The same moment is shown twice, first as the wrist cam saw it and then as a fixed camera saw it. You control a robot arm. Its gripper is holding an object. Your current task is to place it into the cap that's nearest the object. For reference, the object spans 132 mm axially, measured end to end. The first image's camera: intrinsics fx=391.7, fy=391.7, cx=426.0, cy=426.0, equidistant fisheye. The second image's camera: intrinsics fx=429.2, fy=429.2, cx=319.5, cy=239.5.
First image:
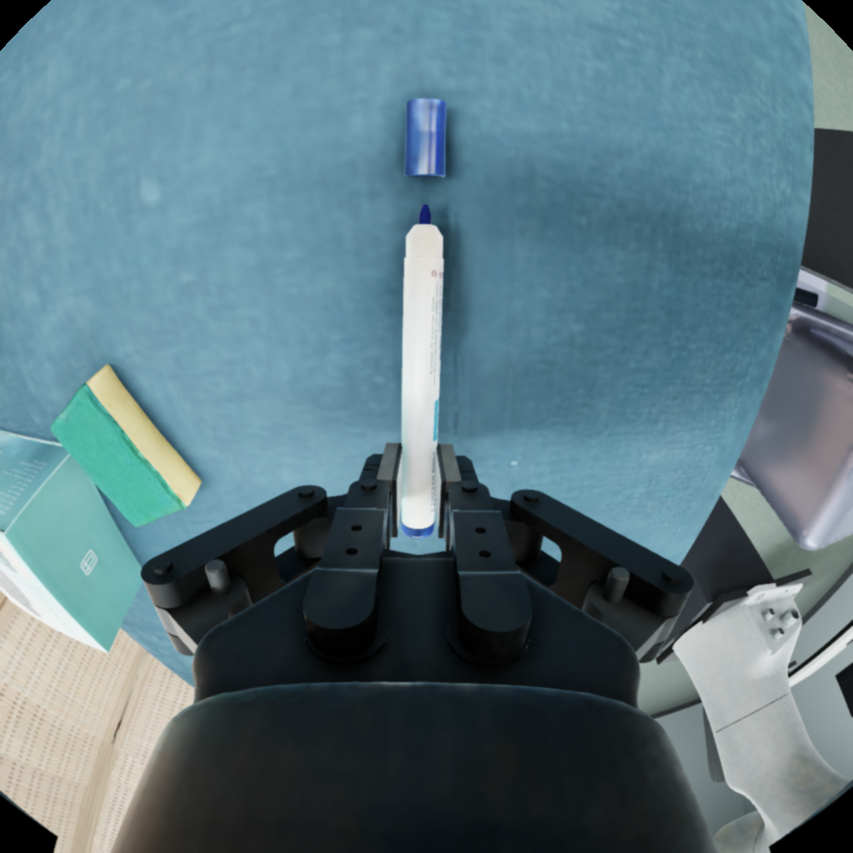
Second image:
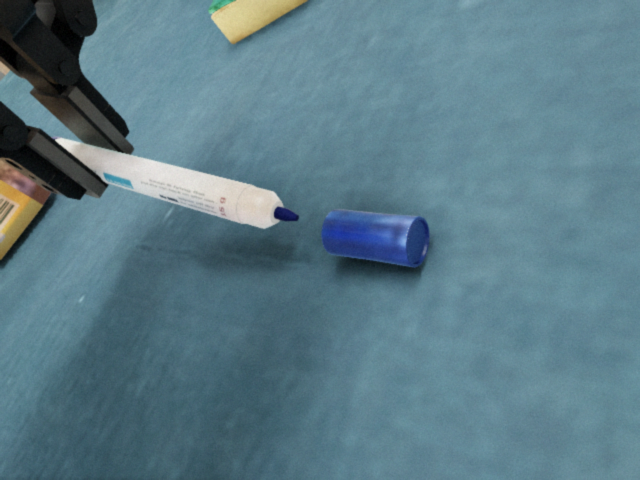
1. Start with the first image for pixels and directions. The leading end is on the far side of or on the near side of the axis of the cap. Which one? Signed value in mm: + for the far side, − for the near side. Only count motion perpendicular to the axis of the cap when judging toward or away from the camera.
-7.4
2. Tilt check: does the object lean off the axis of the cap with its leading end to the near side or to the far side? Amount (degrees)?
16° to the far side
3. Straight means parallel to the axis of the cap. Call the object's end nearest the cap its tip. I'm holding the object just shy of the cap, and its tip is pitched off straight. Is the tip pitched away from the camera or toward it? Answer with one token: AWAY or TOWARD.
AWAY
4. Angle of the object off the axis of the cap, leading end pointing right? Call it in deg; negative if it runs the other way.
+1
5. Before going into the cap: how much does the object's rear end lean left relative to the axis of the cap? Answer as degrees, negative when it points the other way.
+1
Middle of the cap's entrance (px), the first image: (424, 176)
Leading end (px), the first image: (425, 205)
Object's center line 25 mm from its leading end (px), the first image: (423, 271)
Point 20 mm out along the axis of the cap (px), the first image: (423, 226)
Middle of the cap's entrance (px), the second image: (335, 231)
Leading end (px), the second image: (297, 218)
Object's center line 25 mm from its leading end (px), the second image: (237, 201)
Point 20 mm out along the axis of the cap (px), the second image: (291, 226)
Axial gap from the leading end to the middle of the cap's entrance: 11.3 mm
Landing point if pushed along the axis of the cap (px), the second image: (323, 220)
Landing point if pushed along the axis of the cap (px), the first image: (426, 175)
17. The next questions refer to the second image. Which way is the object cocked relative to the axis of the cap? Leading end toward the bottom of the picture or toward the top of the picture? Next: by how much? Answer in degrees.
8° down
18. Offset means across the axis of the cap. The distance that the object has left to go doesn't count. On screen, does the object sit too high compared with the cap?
Yes
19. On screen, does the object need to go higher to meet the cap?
No
